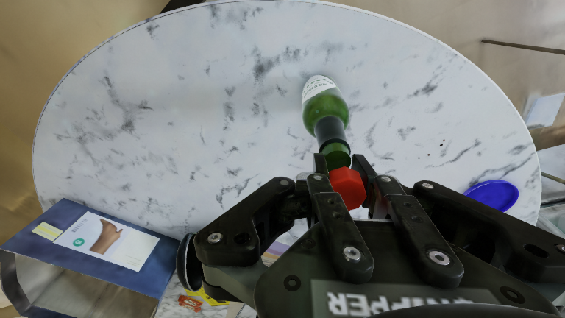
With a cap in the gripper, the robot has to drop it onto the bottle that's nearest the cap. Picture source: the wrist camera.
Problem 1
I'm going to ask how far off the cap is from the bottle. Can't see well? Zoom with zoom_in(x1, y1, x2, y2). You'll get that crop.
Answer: zoom_in(290, 130, 390, 230)
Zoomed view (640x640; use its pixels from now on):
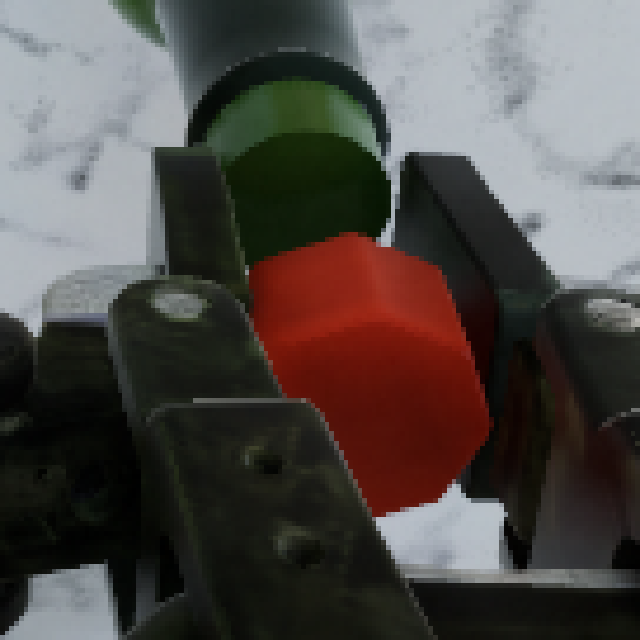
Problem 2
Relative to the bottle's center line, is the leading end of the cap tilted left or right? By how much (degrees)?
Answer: Left, 2°
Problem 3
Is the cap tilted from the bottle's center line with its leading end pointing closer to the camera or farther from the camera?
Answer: Farther
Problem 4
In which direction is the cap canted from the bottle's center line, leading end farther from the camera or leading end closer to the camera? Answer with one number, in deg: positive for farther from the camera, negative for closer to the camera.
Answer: +5
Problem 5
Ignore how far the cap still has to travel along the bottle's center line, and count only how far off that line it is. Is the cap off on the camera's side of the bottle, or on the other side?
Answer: the other side
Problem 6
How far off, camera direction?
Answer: 2 mm too far from the camera.
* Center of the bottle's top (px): (301, 208)
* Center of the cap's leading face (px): (336, 340)
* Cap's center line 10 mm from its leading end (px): (354, 399)
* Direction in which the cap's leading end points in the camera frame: [0.07, -0.45, 0.89]
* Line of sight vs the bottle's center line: 35°
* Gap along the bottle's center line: 21 mm
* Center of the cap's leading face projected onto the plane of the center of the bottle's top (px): (307, 222)
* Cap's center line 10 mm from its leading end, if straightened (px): (352, 407)
